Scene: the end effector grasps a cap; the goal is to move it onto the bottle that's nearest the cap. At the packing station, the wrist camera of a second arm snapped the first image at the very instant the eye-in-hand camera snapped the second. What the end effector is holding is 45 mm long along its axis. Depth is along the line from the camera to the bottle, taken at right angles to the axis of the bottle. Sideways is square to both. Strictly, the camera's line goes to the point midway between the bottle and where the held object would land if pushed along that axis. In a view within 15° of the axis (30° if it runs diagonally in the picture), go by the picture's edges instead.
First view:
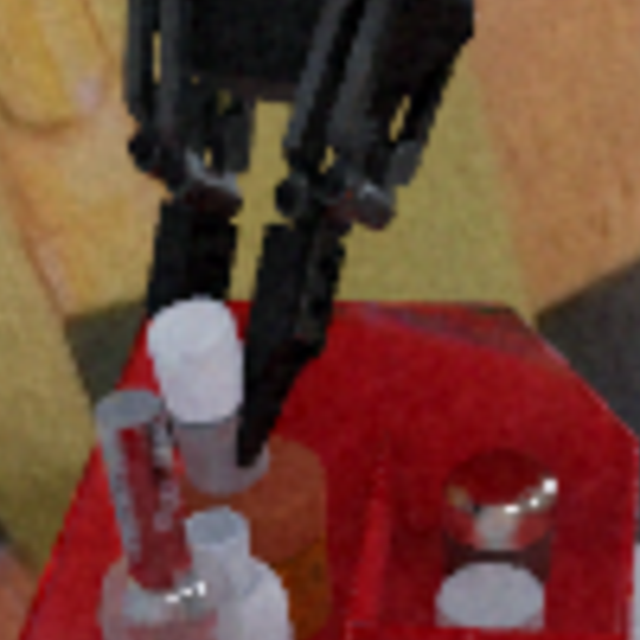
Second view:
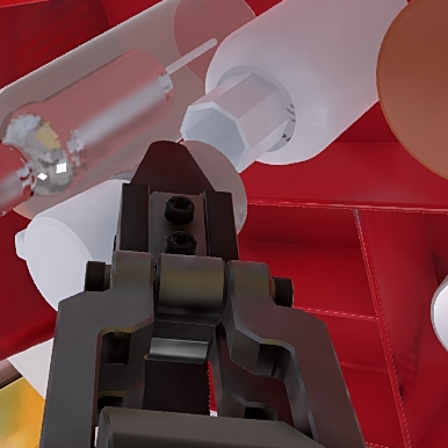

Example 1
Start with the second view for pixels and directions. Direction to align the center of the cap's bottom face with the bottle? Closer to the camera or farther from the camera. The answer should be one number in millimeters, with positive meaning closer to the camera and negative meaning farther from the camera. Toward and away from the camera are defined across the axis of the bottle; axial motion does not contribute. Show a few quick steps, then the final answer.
The second view: leading end at [206, 190], bottle at [214, 139]
The first view: leading end at [229, 468], bottle at [213, 528]
Let g be the gap along the axis, d the offset away from the second view's camera, and s the offset downward in the second view
s ≈ 8.2 mm
In the second view it looks 8.5 mm out along the axis: 0.69 g + 0.73 d - 0.02 s = 8.5
In the first view it looks 15.5 mm out along the axis: 0.83 g - 0.55 d + 0.13 s = 15.5
Solving: g = 15.5 mm, d = -2.8 mm
Answer: -2.8
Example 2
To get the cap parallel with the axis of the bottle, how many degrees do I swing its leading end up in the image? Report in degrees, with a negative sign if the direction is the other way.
8
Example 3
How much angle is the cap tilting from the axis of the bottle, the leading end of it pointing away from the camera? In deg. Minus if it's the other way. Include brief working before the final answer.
Leading end at [206, 190]
30 mm back along its center line: [112, 241]
If it were straight, that would be at [125, 256]
The difference has a component of 2.3 px farther from the camera
At about 2.97 px/mm, that's 2.3 / 2.97 = 0.8 mm
Its rear end leans asin(0.8 / 30) = 2° that way, so its leading end points closer to the camera
Answer: -2
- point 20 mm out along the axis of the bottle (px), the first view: [204, 467]
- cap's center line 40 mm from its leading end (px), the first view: [192, 341]
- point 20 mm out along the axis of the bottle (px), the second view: [166, 176]
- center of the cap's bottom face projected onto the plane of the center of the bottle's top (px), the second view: [242, 161]
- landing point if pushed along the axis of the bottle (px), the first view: [236, 515]
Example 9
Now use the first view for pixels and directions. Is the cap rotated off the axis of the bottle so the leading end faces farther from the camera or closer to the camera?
farther
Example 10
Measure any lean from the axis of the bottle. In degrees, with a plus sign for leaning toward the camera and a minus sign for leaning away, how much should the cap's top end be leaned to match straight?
-3°
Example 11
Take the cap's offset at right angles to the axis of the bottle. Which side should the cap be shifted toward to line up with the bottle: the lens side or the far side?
the lens side
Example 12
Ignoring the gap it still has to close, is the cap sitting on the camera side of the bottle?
No
